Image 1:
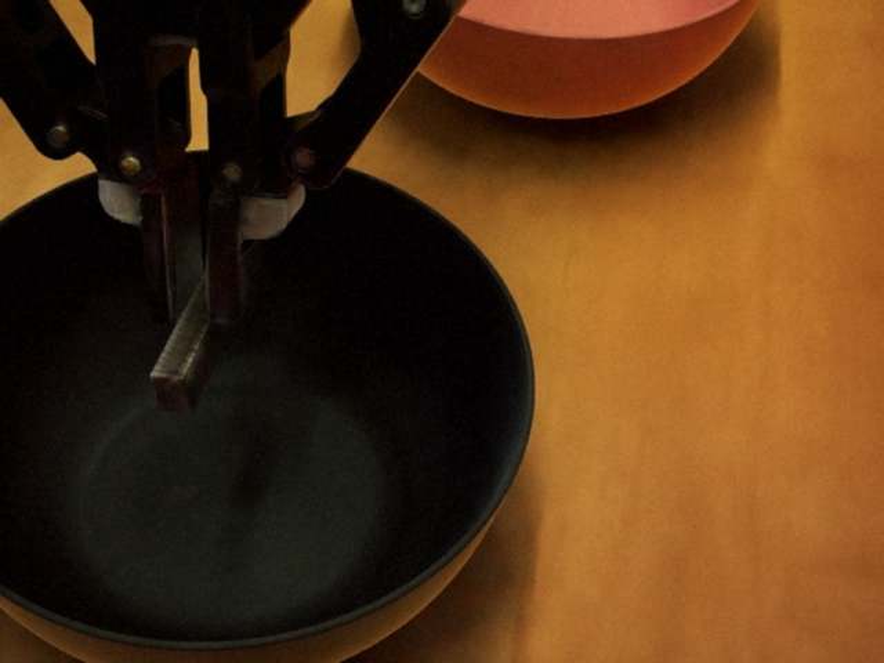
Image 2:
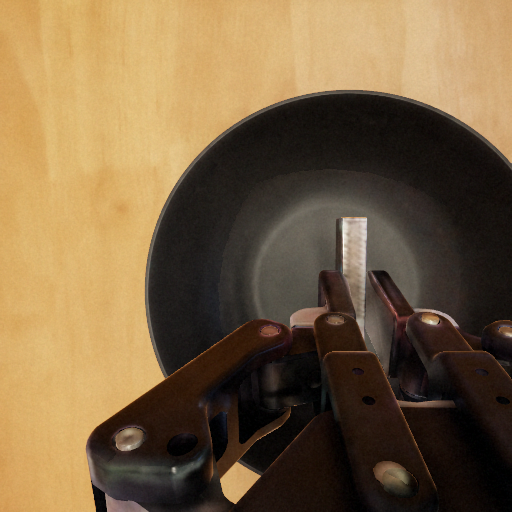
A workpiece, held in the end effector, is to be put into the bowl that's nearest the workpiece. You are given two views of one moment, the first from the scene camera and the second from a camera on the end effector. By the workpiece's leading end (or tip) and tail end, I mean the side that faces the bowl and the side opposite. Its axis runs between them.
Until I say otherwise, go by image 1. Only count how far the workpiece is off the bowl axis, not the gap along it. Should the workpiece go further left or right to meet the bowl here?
right
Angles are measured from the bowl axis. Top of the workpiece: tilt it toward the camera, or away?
Toward
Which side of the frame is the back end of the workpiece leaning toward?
Left
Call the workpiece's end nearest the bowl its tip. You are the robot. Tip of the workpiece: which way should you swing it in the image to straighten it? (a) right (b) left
b
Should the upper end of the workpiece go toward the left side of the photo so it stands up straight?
No
